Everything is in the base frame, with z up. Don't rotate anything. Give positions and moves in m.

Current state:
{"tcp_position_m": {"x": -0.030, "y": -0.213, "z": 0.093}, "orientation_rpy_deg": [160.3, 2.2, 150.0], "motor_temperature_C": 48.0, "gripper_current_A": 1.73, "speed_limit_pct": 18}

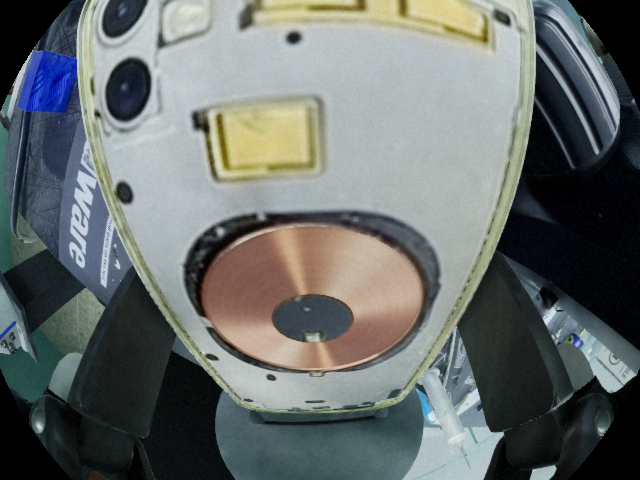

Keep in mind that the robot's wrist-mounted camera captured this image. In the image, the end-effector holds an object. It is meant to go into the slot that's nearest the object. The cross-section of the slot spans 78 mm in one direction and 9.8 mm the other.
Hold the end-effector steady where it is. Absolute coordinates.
{"x": -0.030, "y": -0.213, "z": 0.093}
